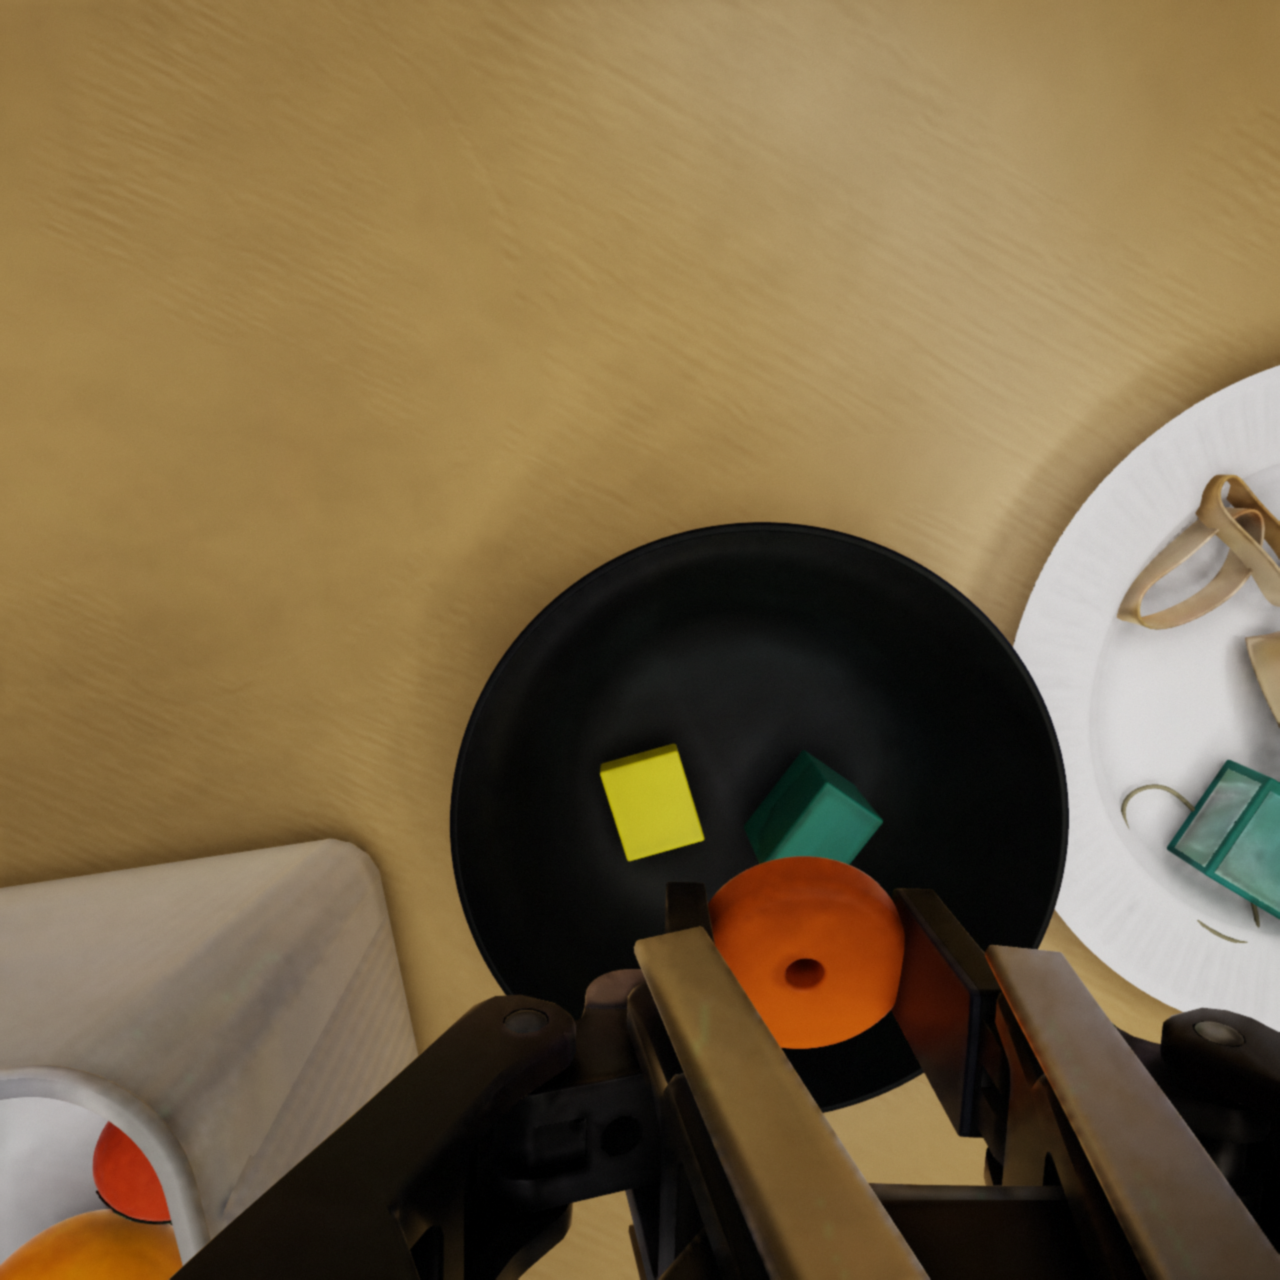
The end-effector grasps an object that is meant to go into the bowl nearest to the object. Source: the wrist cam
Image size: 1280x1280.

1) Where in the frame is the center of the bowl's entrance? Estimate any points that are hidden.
[757, 834]
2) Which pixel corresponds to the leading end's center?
[796, 934]
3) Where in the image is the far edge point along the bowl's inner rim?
[846, 1101]
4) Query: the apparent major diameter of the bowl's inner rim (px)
604
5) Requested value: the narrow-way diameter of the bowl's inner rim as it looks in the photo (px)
579
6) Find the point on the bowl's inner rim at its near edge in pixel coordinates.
[662, 547]
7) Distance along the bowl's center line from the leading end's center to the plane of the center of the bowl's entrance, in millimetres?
89.1 mm
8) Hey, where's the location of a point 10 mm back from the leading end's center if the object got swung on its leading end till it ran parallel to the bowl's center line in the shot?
[805, 960]
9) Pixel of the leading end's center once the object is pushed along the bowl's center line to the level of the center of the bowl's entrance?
[747, 791]
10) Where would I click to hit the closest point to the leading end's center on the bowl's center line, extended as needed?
[810, 998]
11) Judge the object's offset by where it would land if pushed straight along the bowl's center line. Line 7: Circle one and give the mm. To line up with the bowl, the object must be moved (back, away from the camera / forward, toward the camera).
Back, away from the camera, 12.4 mm
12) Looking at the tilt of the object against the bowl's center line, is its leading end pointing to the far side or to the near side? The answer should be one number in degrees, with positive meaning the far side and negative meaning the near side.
-15.6
